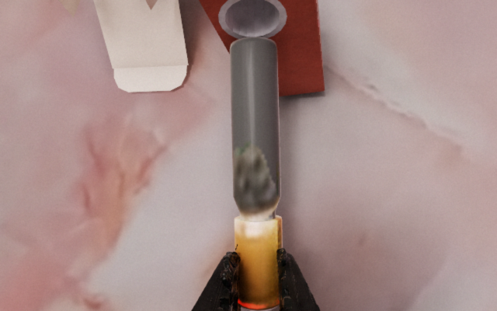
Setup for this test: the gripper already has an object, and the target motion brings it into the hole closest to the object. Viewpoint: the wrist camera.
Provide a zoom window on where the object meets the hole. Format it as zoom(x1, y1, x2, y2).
zoom(90, 0, 370, 280)
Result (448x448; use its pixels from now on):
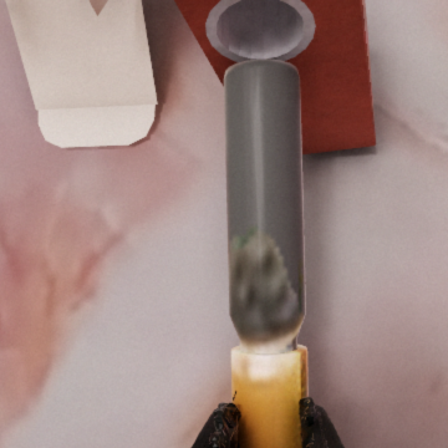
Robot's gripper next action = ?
Tilt the object's back end 16 deg nearer to the camera, pivoting on its leading end. Shift the object 8 mm nearer to the camera. Then guide it straight in.
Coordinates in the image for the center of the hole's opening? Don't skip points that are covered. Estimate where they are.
[260, 30]
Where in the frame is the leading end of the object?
[261, 72]
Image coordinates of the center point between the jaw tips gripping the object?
[269, 422]
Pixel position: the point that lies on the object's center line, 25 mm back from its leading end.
[264, 189]
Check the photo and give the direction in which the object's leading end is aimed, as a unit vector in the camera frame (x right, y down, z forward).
[-0.02, -1.00, 0.01]
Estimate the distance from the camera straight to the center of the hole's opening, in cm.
11.0 cm
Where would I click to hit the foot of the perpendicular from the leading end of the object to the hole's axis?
[260, 46]
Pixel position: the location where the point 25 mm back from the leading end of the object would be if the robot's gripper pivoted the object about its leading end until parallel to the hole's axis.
[261, 180]
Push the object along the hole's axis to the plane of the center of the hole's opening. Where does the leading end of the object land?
[261, 58]
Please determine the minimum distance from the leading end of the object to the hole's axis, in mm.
8
